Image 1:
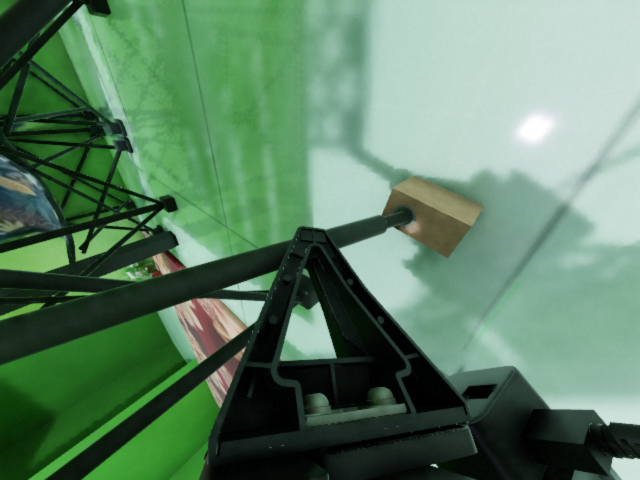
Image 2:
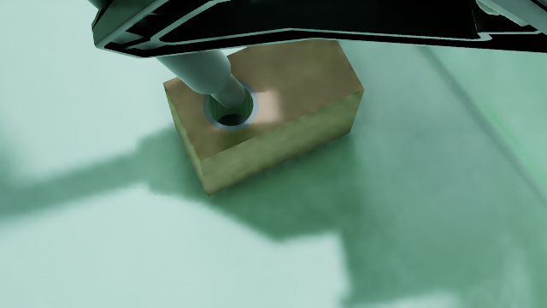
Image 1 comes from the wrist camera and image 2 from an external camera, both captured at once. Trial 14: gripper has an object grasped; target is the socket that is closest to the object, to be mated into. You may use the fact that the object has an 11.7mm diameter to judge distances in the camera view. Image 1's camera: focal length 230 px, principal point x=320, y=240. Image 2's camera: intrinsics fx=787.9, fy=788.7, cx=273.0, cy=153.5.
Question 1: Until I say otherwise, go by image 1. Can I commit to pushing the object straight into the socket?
Not yet. Tilt the object's rear end 14.8° to the right and 3.0° toward the bottom of the picture, pivoting on its leading end. Shift the object 0.1 cm to the left and 0.1 cm toward the bottom of the picture. Then slide it straight in.
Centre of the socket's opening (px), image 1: x=403, y=216
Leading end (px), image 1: x=404, y=217
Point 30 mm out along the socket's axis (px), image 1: x=382, y=232
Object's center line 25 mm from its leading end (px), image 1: x=377, y=225
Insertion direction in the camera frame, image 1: [0.65, -0.39, 0.65]
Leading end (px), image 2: x=232, y=95
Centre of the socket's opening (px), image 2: x=230, y=104
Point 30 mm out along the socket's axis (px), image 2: x=227, y=59
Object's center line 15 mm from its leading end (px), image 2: x=217, y=80
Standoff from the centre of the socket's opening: 0.3 cm
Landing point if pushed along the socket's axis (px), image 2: x=232, y=99
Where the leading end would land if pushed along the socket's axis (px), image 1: x=406, y=215
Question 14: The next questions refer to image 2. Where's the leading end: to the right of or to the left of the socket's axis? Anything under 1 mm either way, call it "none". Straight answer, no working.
none
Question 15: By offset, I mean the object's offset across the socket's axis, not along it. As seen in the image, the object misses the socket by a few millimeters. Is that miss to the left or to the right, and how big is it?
To the right, 1 mm
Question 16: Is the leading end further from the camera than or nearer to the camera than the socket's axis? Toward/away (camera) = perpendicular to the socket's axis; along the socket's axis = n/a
Further
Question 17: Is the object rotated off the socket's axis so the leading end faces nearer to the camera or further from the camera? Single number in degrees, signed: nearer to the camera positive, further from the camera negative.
-5.9
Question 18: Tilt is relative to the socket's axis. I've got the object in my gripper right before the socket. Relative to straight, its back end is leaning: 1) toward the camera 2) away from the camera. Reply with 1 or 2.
1
